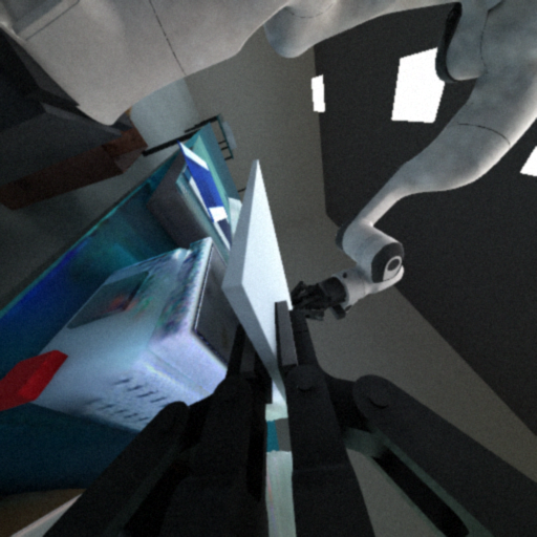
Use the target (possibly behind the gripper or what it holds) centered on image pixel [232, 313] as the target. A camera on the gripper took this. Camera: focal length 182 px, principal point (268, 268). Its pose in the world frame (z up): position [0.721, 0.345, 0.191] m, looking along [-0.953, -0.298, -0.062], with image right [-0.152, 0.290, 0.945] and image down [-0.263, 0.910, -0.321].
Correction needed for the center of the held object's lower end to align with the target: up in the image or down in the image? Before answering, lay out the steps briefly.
Leading end at (281, 307), target at (232, 313)
Gap along the axis ≈ 51.6 mm
Pushed straight on, it lands at (233, 322)
Its miss has a component of 8.8 px down in the image
Scale that way ≈ 0.98 px/mm
Offset = 8.8 / 0.98 = 9.0 mm
Answer: Up

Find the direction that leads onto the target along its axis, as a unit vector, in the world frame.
[0.00, 0.00, -1.00]

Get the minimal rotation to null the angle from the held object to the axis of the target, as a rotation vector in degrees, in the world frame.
[8, -1, 0]

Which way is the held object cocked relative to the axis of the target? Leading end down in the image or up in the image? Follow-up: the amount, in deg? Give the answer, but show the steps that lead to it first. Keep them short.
Leading end at (281, 307)
10 mm back along its center line: (291, 305)
If it were straight, that would be at (291, 304)
The difference has a component of 1.5 px down in the image
At about 1.03 px/mm, that's 1.5 / 1.03 = 1.5 mm
Its rear end leans asin(1.5 / 10) = 9° that way, so its leading end points up in the image
Answer: 9 degrees up

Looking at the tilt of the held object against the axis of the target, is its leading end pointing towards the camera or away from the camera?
Away

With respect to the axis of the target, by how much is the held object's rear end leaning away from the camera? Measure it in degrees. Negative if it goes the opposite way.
-2

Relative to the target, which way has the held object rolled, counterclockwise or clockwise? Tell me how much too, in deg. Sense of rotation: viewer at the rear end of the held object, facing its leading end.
1 degree counterclockwise

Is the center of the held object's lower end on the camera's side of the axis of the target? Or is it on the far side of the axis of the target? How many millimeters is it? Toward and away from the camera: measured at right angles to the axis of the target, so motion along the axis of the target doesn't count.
Hard to tell from this view: probably between 16.0 mm to the camera's side and 1.0 mm to the camera's side. A closer look or another angle would help.

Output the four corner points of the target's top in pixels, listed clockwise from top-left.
(210, 236), (250, 305), (258, 403), (186, 334)

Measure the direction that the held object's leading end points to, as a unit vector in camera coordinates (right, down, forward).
[-0.97, 0.19, 0.12]
